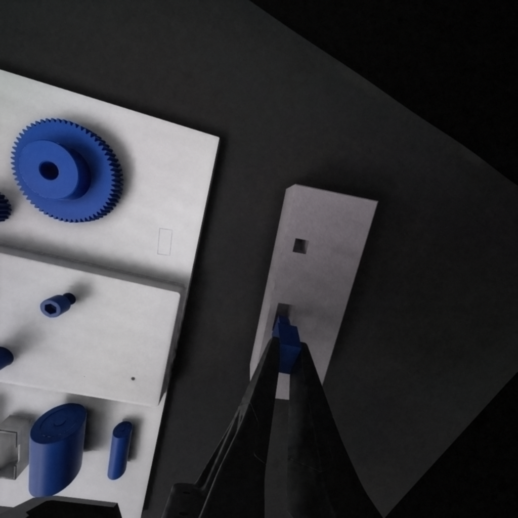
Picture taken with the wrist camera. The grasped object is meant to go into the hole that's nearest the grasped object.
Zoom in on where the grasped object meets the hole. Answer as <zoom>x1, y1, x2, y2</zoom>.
<zoom>240, 270, 340, 370</zoom>
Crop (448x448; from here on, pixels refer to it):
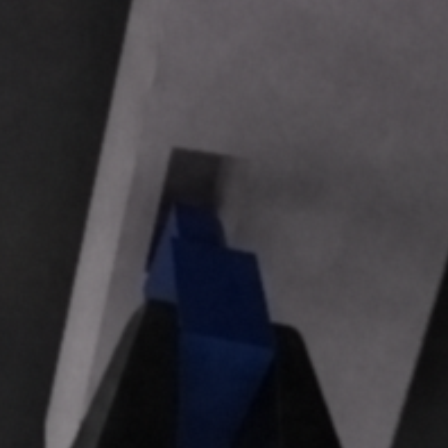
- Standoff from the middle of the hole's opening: 8 mm
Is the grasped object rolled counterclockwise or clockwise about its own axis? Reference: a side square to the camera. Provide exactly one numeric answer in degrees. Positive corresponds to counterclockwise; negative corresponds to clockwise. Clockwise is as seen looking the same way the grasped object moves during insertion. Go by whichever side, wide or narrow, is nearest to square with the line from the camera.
-22
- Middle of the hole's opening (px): (197, 216)
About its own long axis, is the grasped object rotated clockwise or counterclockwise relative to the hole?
Clockwise
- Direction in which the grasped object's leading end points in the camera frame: [0.00, -0.41, 0.91]
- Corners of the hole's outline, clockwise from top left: (171, 146), (252, 158), (221, 283), (143, 272)
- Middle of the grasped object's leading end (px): (184, 251)
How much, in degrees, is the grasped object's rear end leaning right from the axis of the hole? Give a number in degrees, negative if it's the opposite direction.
-6
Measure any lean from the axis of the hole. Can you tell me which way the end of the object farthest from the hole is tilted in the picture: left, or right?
Left
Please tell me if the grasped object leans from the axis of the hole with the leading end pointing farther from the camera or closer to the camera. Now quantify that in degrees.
Closer, 9°
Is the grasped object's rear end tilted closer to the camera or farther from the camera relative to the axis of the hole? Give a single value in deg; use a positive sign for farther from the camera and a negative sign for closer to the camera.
+9
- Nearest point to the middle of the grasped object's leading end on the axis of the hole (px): (206, 245)
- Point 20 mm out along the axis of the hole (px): (221, 290)
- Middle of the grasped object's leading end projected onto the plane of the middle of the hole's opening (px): (175, 222)
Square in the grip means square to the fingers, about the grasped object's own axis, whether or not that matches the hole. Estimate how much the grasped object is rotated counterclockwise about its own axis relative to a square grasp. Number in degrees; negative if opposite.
+1
